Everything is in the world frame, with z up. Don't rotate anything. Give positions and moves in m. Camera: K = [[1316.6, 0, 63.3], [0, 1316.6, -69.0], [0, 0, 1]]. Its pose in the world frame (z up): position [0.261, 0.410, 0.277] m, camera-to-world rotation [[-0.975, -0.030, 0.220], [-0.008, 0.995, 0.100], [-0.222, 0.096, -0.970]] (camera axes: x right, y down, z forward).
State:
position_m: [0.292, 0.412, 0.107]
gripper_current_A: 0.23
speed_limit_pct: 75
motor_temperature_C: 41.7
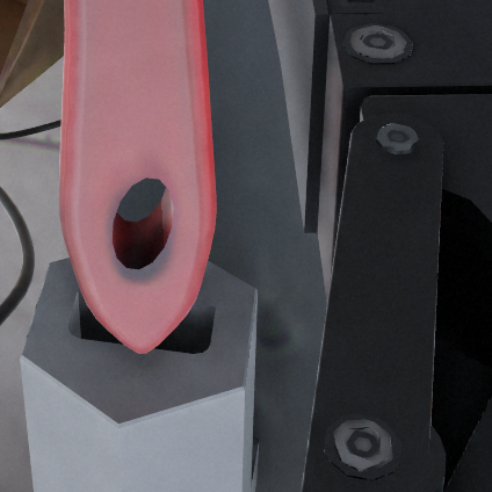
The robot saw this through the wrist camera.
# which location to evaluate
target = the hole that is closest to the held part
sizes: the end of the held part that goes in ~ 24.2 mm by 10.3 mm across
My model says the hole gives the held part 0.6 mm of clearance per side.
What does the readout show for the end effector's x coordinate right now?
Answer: 0.292
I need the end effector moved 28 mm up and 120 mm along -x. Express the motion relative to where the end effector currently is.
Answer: [-0.120, 0.000, 0.028]
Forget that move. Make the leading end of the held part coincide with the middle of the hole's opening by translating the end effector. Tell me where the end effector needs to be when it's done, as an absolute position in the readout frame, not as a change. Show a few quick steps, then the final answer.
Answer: Now at [0.292, 0.412, 0.107]
Move by [0.002, 0.003, -0.014]
x: 0.292 + 0.002 = 0.294
y: 0.412 + 0.003 = 0.415
z: 0.107 - 0.014 = 0.093
Final answer: [0.294, 0.415, 0.093]
